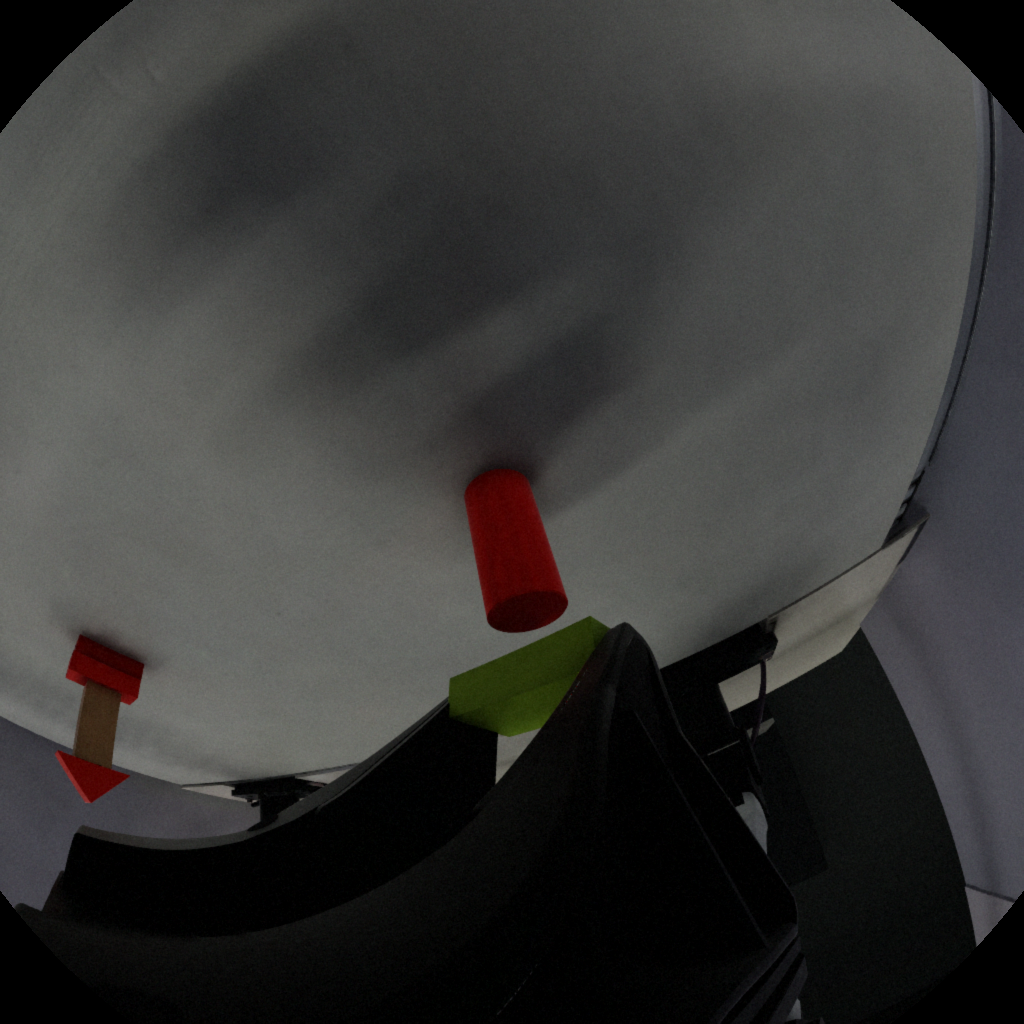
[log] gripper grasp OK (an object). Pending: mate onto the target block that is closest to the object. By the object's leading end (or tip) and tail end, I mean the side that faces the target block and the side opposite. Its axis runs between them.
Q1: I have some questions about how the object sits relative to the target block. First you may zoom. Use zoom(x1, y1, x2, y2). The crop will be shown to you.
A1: zoom(380, 470, 680, 770)
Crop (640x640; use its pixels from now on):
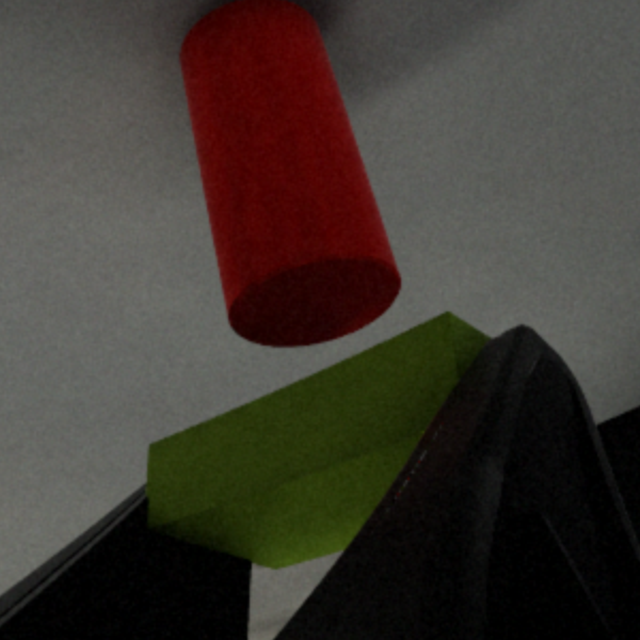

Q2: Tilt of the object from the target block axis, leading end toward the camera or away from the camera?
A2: Away

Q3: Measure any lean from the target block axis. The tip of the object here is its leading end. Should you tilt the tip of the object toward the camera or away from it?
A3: toward

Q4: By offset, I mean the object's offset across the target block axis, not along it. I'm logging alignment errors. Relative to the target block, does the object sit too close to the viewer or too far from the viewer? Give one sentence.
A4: It sits too far from the viewer.

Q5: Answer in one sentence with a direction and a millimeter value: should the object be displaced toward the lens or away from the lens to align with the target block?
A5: It should be displaced 2 mm toward the lens.

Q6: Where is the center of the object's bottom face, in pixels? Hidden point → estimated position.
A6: [346, 418]

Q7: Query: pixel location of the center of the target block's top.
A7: [316, 306]

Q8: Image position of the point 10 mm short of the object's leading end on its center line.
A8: [350, 487]

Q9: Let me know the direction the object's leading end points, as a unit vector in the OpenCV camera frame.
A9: [-0.02, -0.70, 0.72]

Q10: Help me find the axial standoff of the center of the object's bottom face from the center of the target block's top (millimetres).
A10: 16 mm

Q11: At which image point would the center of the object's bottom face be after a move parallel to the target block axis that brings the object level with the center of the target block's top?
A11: [319, 312]
